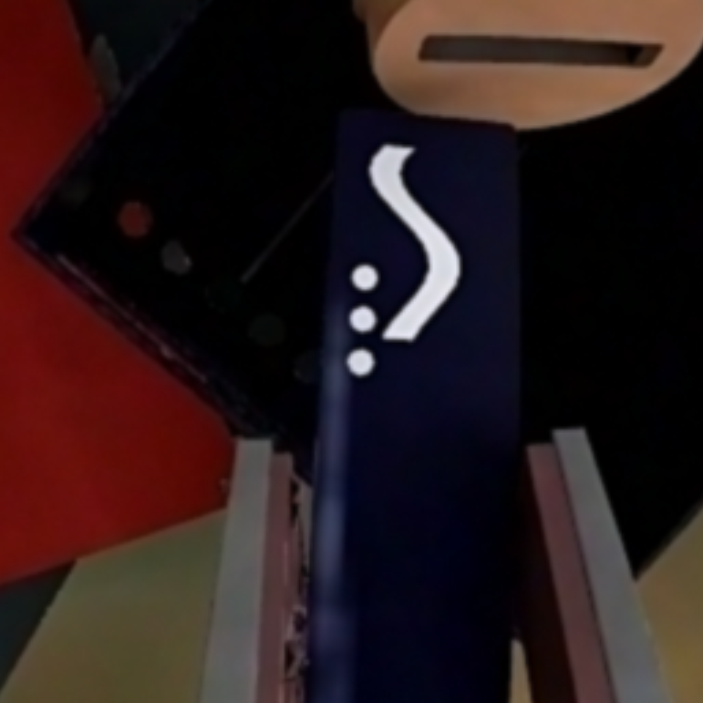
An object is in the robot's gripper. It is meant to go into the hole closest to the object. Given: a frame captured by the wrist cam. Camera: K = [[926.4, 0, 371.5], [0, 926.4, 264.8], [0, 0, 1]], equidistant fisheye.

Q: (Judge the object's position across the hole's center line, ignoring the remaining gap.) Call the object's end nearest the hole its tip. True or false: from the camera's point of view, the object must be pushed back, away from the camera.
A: False
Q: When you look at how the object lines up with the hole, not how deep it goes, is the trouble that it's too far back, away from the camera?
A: Yes
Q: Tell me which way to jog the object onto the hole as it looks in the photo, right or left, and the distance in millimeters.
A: Right, 15.8 millimeters
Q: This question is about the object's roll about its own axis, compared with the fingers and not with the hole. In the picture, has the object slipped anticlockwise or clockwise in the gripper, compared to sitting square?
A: clockwise
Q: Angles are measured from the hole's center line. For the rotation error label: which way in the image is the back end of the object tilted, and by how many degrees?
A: Left, 7°
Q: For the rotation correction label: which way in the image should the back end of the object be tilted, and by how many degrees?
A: Right, 7°
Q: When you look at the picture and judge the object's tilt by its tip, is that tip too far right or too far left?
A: The tip is too far right.
